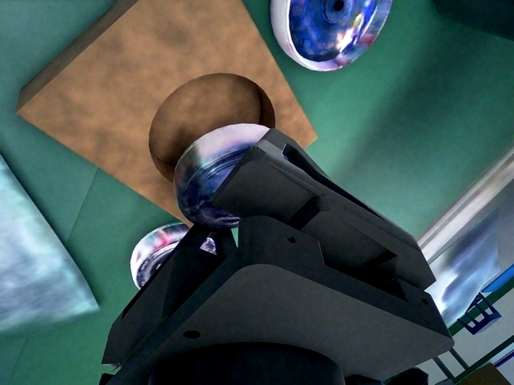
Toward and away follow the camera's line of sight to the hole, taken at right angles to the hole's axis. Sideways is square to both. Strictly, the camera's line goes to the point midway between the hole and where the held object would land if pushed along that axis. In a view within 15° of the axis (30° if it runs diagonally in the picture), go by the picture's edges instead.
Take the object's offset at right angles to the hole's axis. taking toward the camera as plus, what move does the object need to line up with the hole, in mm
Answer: +16.8 mm
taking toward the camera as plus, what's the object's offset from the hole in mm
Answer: -16.8 mm
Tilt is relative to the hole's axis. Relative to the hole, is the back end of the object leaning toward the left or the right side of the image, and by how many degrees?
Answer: Toward the left side, 8 degrees
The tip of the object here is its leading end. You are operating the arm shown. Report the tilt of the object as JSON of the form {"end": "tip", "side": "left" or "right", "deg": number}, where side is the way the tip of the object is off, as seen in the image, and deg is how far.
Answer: {"end": "tip", "side": "right", "deg": 8}
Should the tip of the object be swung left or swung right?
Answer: It should be swung left.
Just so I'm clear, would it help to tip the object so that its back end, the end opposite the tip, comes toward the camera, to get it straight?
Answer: Yes
